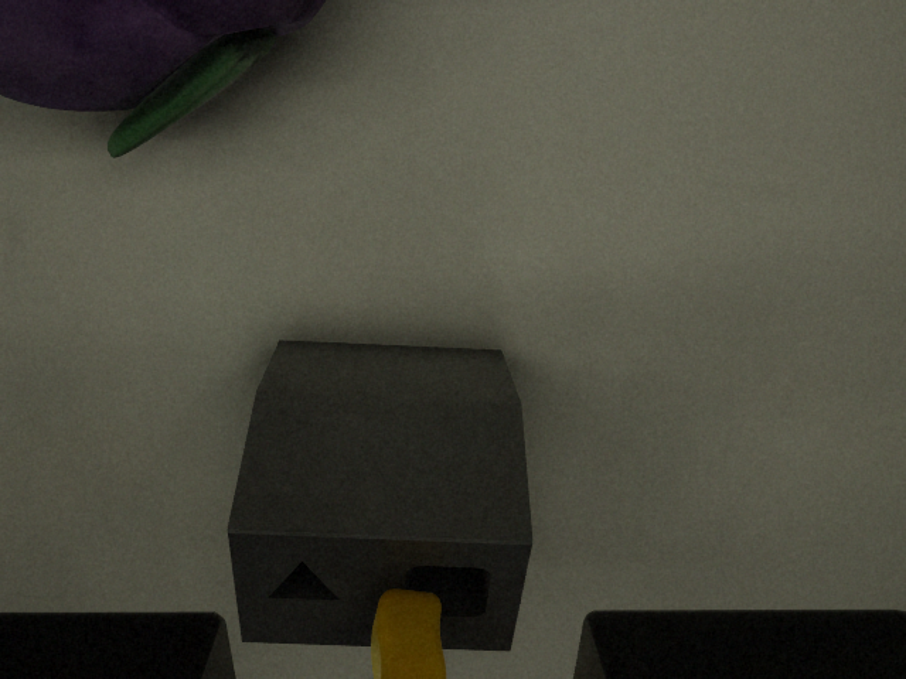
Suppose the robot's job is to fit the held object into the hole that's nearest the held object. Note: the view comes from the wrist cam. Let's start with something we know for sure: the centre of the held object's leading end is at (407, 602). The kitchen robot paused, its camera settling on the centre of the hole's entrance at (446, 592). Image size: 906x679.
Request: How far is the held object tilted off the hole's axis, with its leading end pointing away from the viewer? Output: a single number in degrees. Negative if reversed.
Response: -0.7
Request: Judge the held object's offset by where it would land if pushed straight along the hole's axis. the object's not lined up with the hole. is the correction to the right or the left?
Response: to the right
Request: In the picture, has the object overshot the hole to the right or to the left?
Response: It has overshot to the left.
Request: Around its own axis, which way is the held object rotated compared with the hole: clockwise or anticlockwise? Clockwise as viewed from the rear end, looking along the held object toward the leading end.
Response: Clockwise
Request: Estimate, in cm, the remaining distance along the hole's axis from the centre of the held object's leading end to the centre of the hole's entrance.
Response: 0.19 cm
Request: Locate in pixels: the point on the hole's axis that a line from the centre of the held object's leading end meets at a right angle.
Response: (446, 601)
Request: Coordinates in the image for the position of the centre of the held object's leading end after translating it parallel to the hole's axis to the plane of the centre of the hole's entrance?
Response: (407, 593)
